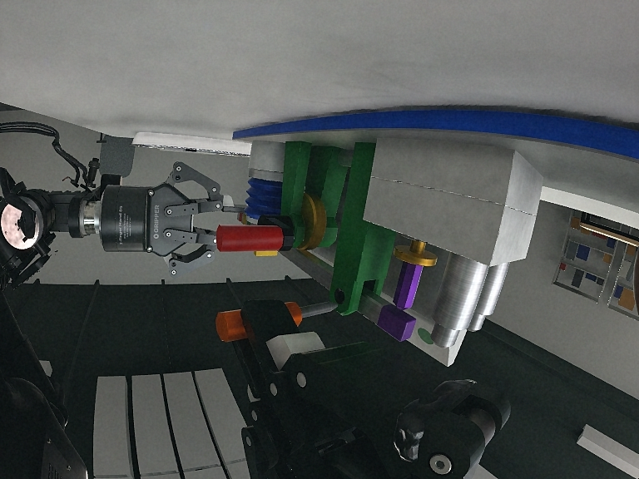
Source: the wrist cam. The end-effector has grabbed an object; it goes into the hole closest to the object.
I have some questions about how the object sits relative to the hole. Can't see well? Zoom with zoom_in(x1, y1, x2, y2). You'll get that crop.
zoom_in(280, 260, 380, 360)
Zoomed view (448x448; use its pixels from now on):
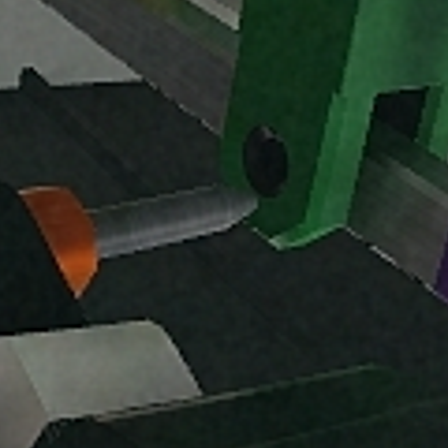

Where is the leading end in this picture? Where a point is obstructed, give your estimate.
x=249, y=200

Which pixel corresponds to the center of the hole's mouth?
x=265, y=161

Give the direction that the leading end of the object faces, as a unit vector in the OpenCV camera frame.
[0.71, 0.01, 0.70]

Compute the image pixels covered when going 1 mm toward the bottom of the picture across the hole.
7.0

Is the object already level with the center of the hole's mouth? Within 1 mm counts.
no

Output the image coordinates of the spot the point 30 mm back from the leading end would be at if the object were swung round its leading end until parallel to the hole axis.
x=56, y=232

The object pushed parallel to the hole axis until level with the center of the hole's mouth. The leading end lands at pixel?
x=294, y=192

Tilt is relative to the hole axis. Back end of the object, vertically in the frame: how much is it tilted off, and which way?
2°, down

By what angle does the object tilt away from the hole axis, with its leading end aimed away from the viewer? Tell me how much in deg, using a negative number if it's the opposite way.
9

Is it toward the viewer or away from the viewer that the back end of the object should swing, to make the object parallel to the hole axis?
away

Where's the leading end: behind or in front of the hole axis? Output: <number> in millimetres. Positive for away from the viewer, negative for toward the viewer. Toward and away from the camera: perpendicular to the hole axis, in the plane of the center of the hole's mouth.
-5.2

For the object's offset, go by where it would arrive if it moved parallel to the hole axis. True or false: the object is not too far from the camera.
True
